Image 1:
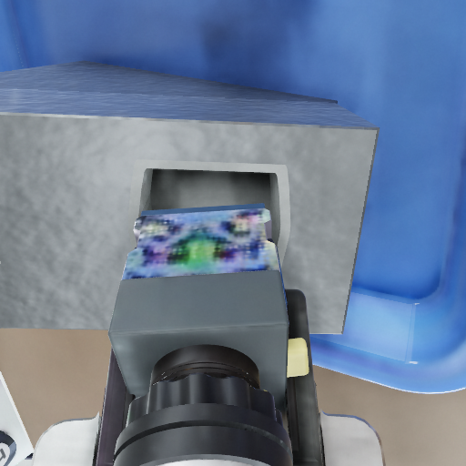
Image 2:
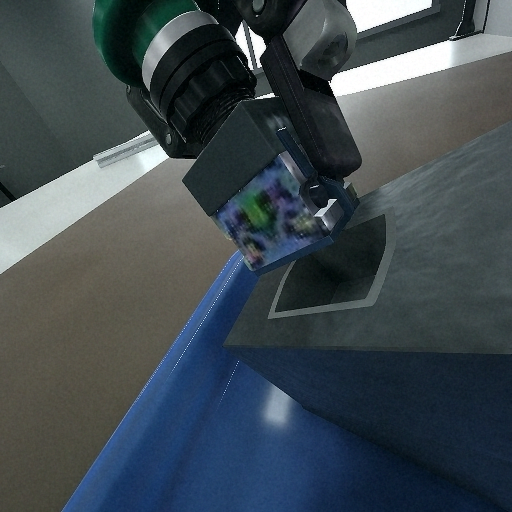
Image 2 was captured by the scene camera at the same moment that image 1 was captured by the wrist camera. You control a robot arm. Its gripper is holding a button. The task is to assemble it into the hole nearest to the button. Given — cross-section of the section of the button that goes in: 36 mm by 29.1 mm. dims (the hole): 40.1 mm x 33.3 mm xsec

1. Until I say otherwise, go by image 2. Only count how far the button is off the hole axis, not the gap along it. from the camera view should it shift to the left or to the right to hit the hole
to the left
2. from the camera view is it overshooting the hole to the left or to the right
to the right
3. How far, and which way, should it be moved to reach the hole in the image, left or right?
1.5 mm left
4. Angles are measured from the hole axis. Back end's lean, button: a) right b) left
a
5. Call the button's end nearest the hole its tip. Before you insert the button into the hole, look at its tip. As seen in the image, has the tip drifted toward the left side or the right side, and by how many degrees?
The left side, 9.0 degrees
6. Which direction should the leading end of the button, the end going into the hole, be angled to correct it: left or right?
right
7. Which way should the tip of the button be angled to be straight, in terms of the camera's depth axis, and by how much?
Away from the camera, 10.7°
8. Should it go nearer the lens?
Yes
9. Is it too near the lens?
No
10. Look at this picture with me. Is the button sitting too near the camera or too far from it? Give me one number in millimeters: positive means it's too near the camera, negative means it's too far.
-1.3 mm
